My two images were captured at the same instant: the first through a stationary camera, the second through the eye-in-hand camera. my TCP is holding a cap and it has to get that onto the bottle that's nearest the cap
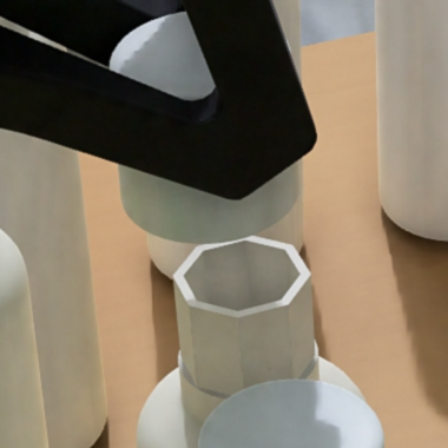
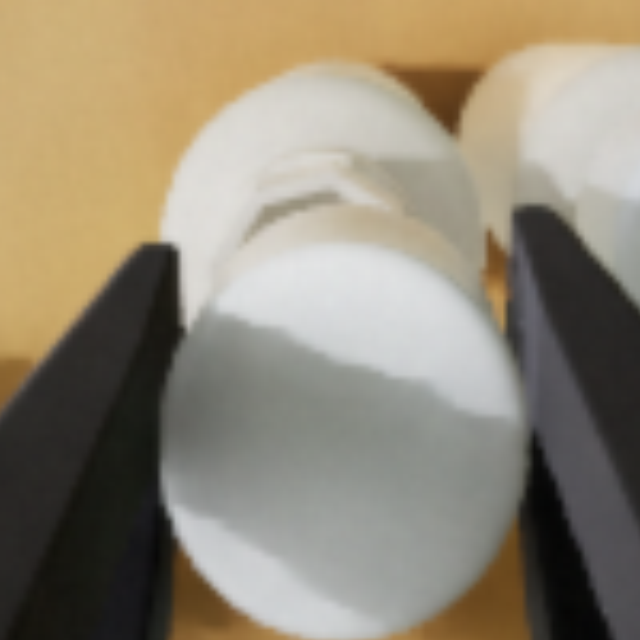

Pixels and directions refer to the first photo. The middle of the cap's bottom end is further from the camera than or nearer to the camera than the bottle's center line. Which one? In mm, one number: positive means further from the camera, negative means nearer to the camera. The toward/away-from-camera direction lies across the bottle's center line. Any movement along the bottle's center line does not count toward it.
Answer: -3.1

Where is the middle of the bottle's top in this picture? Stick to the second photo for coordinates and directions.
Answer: (316, 283)

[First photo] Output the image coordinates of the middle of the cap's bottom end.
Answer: (210, 193)

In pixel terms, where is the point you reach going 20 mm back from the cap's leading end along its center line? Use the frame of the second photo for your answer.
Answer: (344, 429)

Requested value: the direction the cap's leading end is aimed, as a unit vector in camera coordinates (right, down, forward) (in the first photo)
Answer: [0.09, 0.78, 0.62]

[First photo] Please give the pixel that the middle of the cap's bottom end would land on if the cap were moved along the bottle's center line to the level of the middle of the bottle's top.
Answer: (218, 289)

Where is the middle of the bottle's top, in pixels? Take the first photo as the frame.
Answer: (241, 275)

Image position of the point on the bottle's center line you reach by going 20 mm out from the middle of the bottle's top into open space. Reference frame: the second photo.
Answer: (309, 325)

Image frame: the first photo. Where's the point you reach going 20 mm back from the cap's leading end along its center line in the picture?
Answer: (200, 71)

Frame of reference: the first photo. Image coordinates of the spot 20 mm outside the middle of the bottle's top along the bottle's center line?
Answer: (233, 161)

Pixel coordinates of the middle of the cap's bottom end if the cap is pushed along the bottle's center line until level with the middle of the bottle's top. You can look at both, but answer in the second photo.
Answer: (348, 325)

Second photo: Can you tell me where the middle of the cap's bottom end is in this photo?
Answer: (347, 366)

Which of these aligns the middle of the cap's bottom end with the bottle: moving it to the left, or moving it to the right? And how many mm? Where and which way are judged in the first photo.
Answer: right, 3.5 mm

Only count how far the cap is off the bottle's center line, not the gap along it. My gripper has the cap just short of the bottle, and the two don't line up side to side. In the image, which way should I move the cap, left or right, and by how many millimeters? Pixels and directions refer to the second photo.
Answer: Left, 3.0 mm

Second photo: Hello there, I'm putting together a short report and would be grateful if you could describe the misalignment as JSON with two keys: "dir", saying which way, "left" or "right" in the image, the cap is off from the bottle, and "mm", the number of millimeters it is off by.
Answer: {"dir": "right", "mm": 3.0}
